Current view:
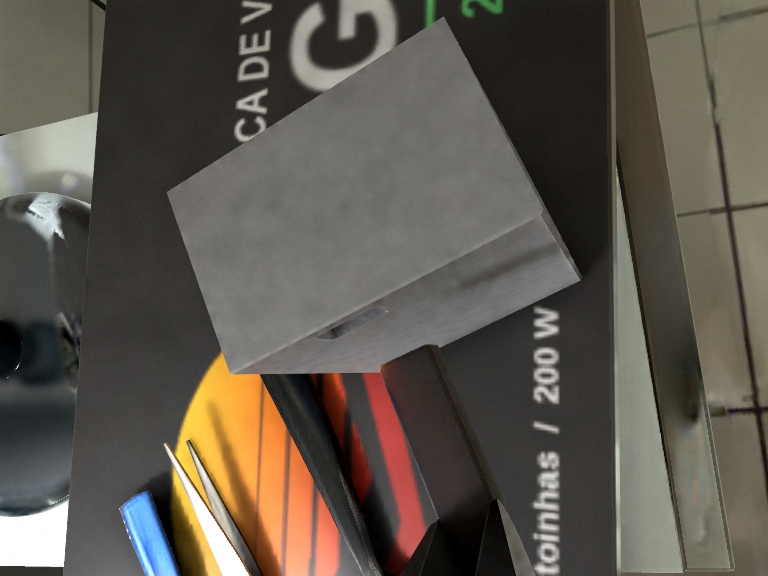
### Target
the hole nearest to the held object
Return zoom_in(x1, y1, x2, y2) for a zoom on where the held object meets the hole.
zoom_in(230, 246, 560, 576)
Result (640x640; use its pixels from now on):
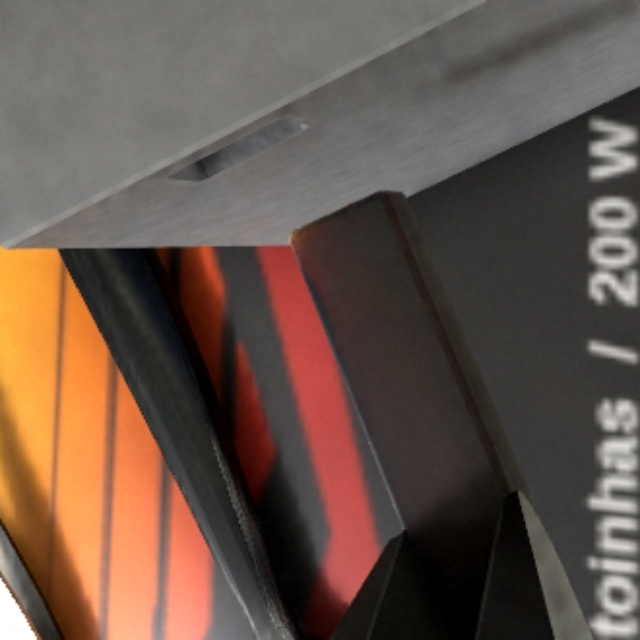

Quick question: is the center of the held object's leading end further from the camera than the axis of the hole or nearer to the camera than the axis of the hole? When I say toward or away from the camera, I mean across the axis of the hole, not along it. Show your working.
Leading end at (344, 210), hole at (238, 151)
Gap along the axis ≈ 8.1 mm
Pushed straight in, it lands at (309, 128)
Its miss has a component of 6.2 px further from the camera
Scale that way ≈ 2.47 px/mm
Offset = 6.2 / 2.47 = 2.5 mm
Answer: Further

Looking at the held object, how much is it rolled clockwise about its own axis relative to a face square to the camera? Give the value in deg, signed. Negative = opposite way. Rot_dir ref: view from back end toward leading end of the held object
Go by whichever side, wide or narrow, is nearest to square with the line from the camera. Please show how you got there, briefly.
Across its leading end, its midline runs from (296, 233) to (394, 187)
Square to the camera, that would run from (291, 232) to (397, 189)
So it's rolled about 18° anticlockwise
Answer: -18

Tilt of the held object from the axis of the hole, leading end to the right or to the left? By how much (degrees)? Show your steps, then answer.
Leading end at (344, 210)
20 mm back along its center line: (432, 427)
If it were straight, that would be at (436, 425)
The difference has a component of 3.9 px to the left
At about 11.76 px/mm, that's 3.9 / 11.76 = 0.3 mm
Its back end leans asin(0.3 / 20) = 1° that way, so its leading end points to the right
Answer: Right, 1°
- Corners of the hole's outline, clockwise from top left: (163, 178), (279, 118), (311, 126), (201, 181)
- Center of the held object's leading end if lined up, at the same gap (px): (273, 236)
